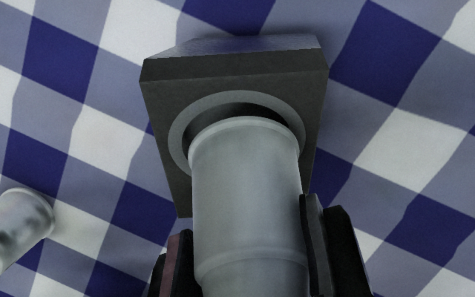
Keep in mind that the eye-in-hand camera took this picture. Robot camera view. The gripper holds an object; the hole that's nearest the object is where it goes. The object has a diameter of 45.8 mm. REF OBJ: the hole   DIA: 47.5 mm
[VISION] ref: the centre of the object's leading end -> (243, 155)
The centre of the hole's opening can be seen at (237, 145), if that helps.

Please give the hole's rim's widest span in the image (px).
110
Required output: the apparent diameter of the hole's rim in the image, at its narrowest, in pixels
77
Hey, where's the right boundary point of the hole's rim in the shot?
(292, 141)
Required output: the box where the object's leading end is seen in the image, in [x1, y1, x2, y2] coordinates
[188, 115, 298, 186]
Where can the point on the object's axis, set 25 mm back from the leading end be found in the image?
(248, 206)
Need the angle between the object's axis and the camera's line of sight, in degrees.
50
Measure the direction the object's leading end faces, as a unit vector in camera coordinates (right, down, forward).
[-0.06, -0.76, 0.65]
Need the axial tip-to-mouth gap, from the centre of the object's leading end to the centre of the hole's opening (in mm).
7
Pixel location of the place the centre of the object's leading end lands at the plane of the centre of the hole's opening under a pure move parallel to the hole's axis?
(242, 143)
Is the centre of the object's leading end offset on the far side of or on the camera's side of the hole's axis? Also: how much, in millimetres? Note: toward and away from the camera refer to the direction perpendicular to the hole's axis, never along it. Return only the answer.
1 mm to the camera's side
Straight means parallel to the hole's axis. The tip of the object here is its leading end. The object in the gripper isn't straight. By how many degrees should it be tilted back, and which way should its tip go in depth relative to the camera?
3°, tip away from the camera
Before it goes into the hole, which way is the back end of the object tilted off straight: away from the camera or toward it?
The back end is tilted 3° away from the camera.
